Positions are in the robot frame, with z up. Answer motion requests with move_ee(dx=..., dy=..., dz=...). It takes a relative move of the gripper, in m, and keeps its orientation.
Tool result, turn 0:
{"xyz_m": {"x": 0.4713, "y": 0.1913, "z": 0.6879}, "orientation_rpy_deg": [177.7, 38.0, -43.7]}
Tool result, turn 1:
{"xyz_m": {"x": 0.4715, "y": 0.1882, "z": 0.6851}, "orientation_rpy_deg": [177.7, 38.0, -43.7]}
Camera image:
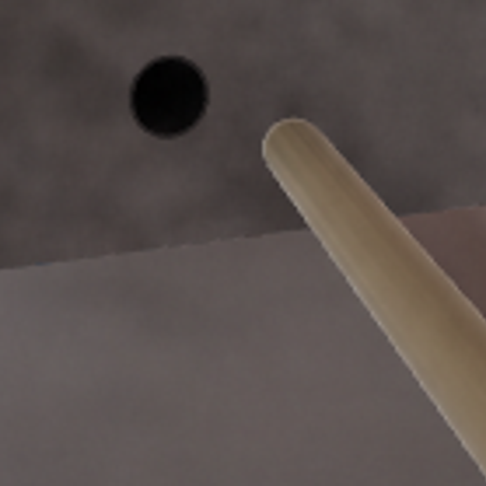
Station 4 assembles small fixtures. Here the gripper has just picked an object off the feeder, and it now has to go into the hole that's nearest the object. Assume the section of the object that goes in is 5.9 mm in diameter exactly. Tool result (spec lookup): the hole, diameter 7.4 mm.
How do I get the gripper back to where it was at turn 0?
move_ee(dx=-0.0002, dy=0.0031, dz=0.0028)
